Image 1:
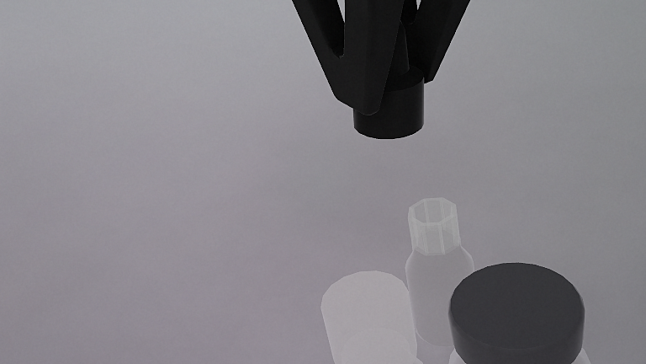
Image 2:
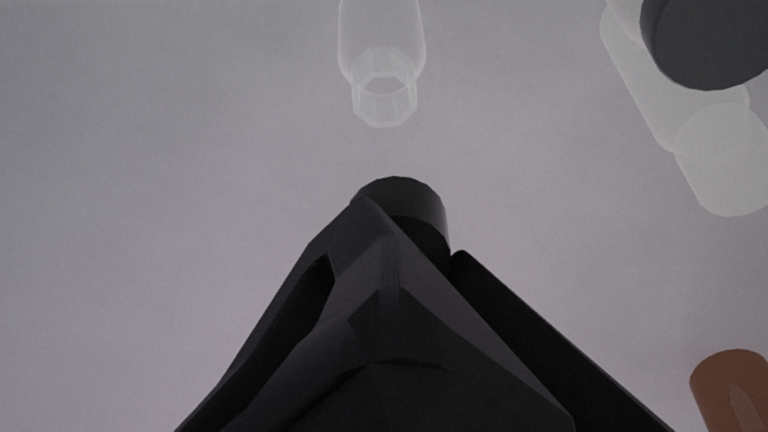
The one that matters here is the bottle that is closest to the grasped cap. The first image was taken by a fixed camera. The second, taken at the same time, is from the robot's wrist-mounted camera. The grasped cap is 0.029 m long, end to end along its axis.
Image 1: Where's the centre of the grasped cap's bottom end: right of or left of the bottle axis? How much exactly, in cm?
0.81 cm left
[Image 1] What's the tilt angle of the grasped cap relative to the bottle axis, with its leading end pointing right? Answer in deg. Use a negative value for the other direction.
-6
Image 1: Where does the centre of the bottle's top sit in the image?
x=431, y=211
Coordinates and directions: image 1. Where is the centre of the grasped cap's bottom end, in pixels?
x=388, y=123
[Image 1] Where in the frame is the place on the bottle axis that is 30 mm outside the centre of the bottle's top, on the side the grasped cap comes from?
x=419, y=116
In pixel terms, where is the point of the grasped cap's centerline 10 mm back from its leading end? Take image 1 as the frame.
x=387, y=87
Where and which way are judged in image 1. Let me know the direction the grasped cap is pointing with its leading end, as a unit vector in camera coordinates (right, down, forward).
[0.08, 0.85, 0.52]
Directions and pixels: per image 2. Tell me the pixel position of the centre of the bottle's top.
x=385, y=100
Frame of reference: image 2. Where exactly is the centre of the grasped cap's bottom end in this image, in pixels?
x=395, y=219
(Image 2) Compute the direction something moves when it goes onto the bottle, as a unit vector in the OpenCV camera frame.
[-0.03, -0.62, 0.78]
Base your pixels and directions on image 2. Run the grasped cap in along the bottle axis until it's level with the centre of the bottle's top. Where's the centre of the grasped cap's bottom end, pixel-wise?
x=389, y=133
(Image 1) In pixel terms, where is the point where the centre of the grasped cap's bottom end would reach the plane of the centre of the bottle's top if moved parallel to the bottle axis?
x=402, y=213
